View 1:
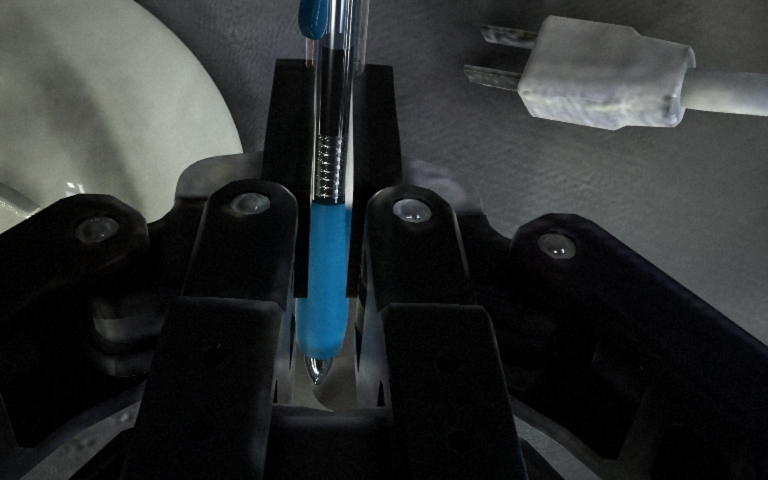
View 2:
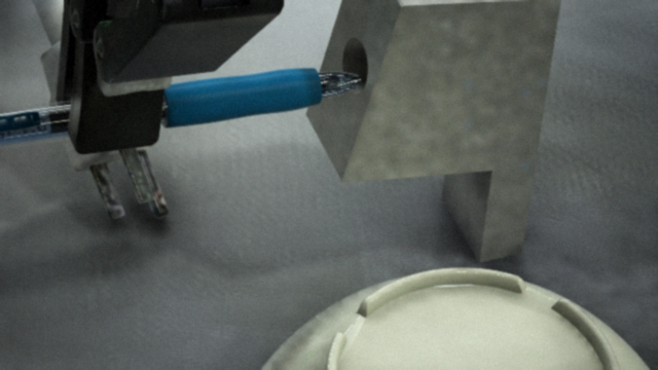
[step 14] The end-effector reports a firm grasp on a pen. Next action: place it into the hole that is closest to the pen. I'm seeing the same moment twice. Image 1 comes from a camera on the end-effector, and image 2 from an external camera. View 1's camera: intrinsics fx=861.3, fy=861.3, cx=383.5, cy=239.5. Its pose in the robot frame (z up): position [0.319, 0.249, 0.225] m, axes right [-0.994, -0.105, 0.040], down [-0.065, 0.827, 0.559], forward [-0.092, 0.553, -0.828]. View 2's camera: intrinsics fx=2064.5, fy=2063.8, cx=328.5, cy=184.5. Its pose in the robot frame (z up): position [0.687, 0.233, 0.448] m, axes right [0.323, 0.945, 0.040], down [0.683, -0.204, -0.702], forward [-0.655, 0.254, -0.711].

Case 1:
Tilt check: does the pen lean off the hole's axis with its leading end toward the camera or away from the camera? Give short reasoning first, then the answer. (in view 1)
Leading end at [317, 380]
50 mm back along its center line: [326, 206]
If it were straight, that would be at [321, 225]
The difference has a component of 20.5 px away from the camera
At about 3.79 px/mm, that's 20.5 / 3.79 = 5.4 mm
Its rear end leans asin(5.4 / 50) = 6° that way, so its leading end points toward the camera
So: Toward

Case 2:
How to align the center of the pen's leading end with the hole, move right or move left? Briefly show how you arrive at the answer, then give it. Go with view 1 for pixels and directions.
Leading end at [317, 380], hole at [344, 384]
Gap along the axis ≈ 1.5 mm
Pushed straight in, it lands at [317, 384]
Its miss has a component of 26.6 px left
Scale that way ≈ 4.4 px/mm
Offset = 26.6 / 4.4 = 6.0 mm
So: Right
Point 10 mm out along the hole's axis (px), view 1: [346, 358]
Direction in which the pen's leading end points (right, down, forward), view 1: [-0.08, 0.76, 0.64]
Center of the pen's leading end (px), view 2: [358, 80]
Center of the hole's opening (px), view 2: [355, 65]
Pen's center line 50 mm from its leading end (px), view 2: [178, 105]
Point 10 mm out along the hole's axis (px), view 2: [321, 67]
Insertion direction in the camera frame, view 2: [0.90, -0.08, 0.43]
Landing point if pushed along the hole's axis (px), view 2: [363, 80]

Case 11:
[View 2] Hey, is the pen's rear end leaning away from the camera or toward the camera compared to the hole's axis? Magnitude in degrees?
Away, 5 degrees

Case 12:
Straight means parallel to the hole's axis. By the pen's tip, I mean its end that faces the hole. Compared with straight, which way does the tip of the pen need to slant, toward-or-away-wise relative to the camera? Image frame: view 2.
Away from the camera
